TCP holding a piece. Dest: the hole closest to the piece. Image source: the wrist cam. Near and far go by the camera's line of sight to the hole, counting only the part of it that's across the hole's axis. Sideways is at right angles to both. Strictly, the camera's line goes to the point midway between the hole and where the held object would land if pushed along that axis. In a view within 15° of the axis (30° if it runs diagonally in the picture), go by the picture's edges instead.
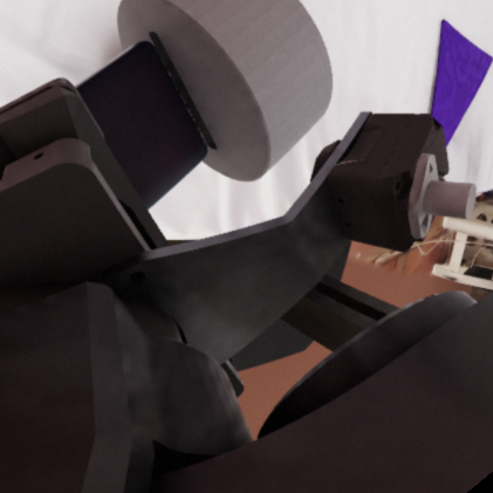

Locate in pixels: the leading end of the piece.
[178, 97]
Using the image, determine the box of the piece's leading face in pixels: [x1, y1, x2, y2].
[143, 39, 210, 150]
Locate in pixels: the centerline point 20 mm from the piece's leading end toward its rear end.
[150, 121]
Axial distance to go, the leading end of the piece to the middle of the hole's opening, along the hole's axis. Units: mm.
4 mm
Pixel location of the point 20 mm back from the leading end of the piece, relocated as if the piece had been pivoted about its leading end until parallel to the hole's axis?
[147, 120]
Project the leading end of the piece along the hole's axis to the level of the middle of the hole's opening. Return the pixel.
[184, 93]
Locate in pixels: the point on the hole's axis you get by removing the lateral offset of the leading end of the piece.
[178, 97]
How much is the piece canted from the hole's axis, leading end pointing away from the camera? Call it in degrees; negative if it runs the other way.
8
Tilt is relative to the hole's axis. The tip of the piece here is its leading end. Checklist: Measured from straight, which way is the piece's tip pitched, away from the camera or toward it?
The tip is pitched 8° away from the camera.
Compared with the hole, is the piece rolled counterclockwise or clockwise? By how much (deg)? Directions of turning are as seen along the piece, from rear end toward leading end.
1° clockwise
